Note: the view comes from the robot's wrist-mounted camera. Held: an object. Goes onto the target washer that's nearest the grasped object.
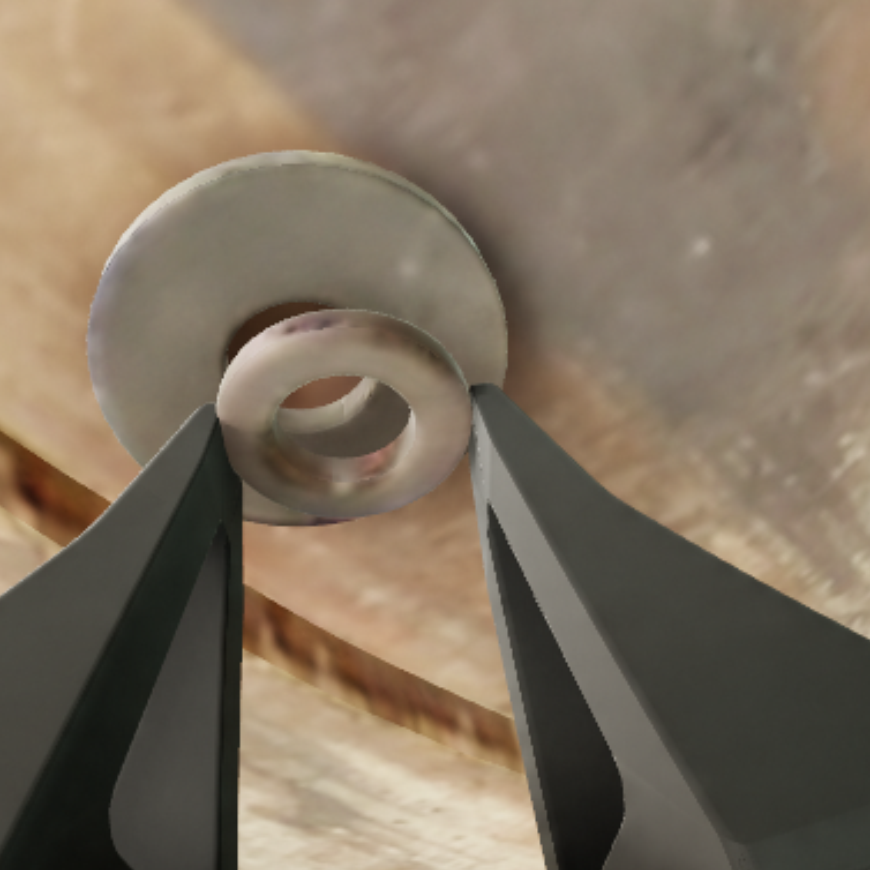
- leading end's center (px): [343, 408]
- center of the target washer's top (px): [301, 370]

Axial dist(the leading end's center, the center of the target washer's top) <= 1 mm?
no
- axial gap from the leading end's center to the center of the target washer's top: 7.6 mm
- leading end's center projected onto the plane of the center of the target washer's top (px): [338, 374]

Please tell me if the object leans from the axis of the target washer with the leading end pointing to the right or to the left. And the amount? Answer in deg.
4° right

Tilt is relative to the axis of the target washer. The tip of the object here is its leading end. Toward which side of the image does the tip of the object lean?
Right

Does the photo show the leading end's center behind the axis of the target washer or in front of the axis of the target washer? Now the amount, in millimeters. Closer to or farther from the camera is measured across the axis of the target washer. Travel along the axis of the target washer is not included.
1.1 mm behind

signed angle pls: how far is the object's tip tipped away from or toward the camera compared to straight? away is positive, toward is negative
-6°

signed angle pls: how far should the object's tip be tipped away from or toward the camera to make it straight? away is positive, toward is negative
+6°
